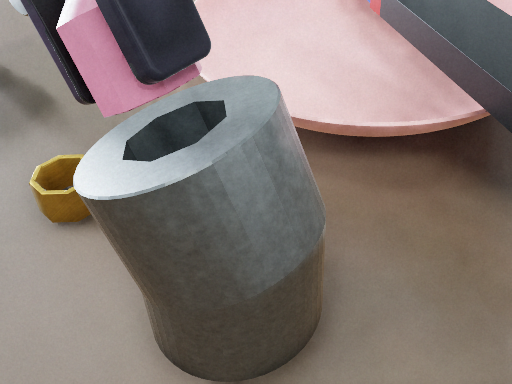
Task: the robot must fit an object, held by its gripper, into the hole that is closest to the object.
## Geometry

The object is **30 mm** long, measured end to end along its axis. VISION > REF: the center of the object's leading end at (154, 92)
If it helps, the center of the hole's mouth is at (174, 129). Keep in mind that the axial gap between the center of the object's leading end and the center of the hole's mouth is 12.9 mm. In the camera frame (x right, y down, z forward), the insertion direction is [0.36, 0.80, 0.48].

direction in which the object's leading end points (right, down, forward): [0.40, 0.86, 0.32]
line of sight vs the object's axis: 84°
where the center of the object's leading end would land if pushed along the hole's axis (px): (175, 133)

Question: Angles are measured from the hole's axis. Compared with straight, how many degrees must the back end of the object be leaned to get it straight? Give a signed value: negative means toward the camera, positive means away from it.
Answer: -10°

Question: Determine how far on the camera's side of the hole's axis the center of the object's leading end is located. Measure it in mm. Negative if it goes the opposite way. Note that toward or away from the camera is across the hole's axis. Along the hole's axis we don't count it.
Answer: 3

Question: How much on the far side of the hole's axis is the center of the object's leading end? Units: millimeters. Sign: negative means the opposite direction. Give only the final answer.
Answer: -3
